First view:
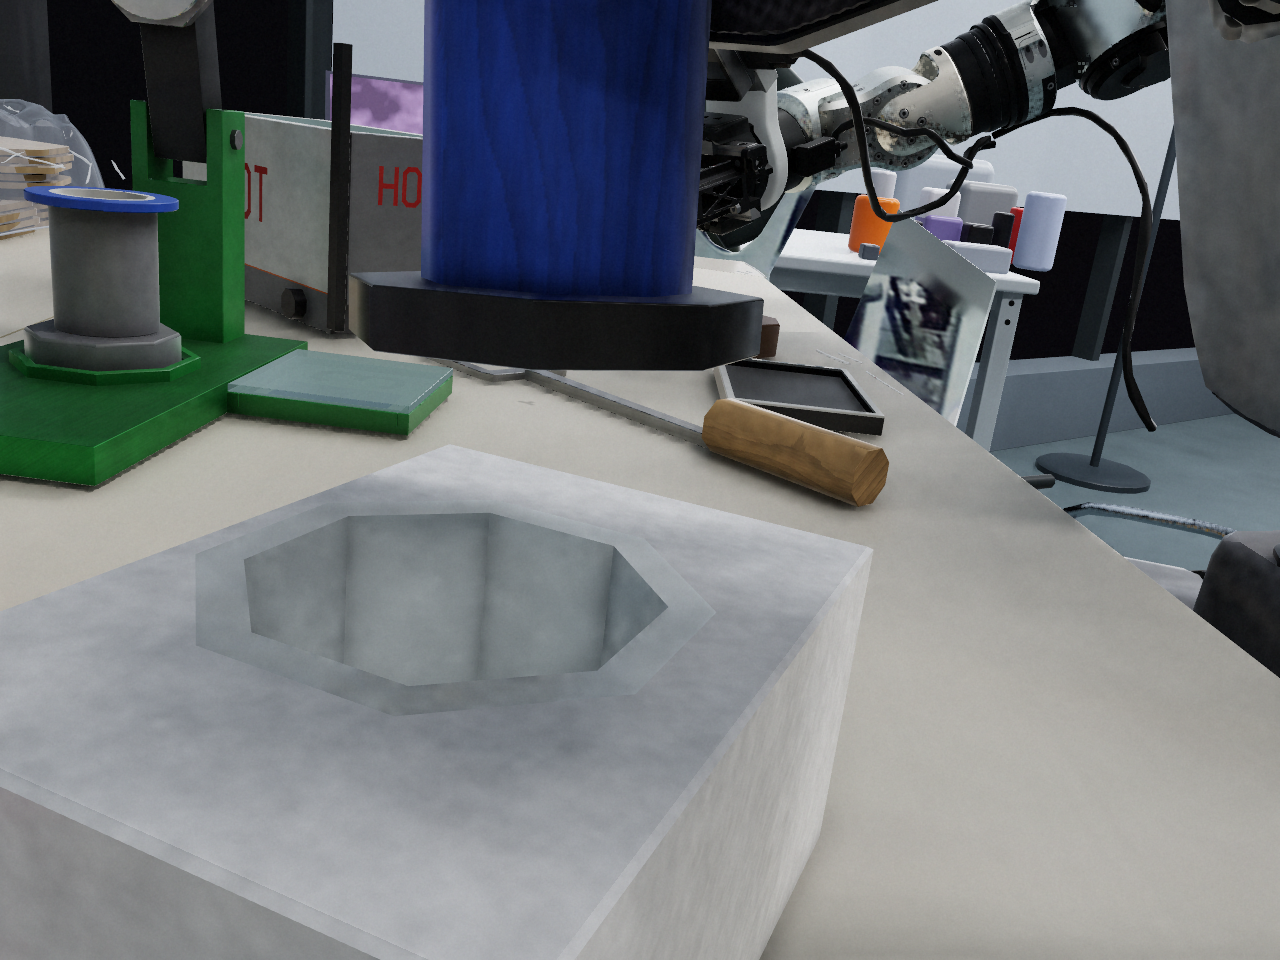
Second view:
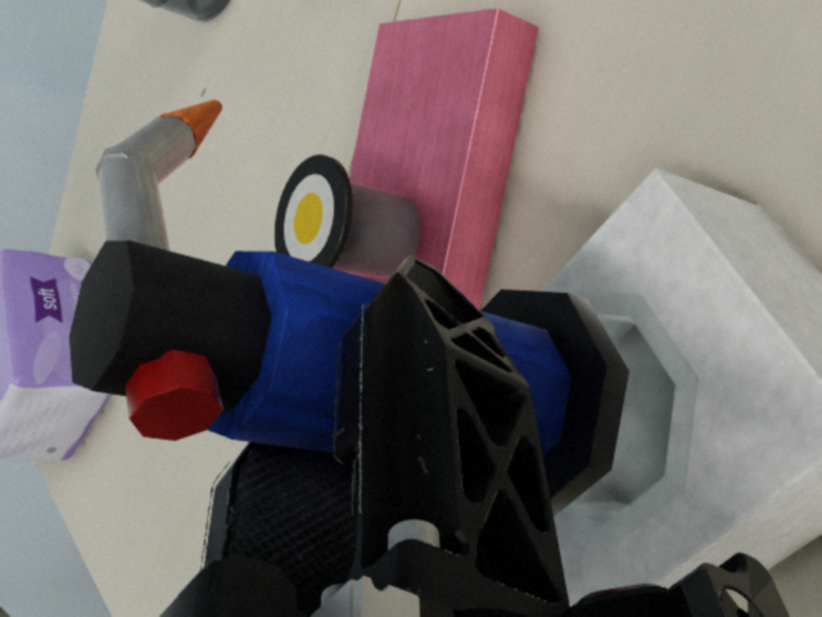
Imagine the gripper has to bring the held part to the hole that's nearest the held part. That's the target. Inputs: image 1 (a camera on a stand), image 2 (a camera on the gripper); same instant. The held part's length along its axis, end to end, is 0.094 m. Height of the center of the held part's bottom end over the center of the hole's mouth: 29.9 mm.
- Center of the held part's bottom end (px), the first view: [554, 343]
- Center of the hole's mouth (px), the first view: [456, 583]
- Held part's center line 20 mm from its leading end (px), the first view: [560, 172]
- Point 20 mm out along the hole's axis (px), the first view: [466, 427]
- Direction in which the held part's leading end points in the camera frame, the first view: [-0.06, 0.97, 0.23]
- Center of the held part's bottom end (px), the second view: [534, 403]
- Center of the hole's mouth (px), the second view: [583, 413]
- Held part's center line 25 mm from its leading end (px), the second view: [447, 385]
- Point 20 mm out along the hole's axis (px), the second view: [527, 409]
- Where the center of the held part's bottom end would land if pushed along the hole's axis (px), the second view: [620, 409]
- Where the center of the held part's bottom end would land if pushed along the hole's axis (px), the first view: [534, 571]

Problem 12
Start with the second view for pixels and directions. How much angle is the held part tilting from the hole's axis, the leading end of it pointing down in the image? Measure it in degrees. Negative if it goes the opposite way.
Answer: 5

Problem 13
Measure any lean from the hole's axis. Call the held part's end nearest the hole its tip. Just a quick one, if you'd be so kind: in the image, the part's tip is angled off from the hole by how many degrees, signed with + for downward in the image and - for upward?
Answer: +5°

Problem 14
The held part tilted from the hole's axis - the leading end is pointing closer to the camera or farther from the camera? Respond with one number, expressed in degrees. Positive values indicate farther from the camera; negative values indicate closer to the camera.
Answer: -1

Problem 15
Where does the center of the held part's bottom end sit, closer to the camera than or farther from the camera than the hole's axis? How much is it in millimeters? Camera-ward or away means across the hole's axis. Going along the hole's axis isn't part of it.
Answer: 10.9 mm closer

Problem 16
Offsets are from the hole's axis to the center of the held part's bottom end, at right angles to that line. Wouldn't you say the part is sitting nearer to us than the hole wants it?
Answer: Yes
